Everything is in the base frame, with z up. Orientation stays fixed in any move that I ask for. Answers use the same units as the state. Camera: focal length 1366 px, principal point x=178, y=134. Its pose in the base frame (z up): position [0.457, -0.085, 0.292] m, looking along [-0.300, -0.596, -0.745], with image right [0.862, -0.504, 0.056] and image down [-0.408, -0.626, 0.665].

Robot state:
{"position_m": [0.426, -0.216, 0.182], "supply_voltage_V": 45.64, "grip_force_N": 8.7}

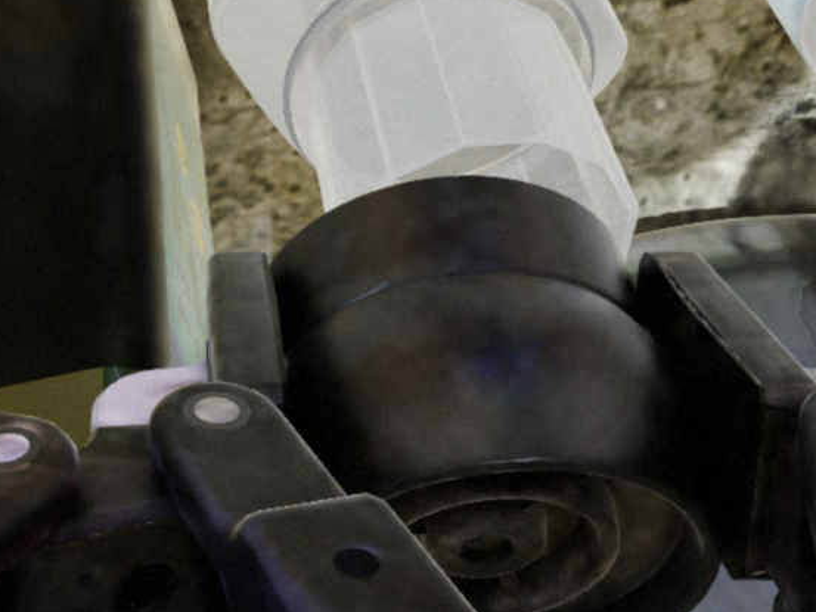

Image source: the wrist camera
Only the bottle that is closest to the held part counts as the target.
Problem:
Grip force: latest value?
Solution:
8.7 N
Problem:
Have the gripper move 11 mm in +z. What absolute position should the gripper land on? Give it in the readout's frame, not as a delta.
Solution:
[0.426, -0.216, 0.193]
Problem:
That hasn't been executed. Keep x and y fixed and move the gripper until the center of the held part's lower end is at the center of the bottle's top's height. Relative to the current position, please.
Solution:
[0.000, 0.000, -0.013]
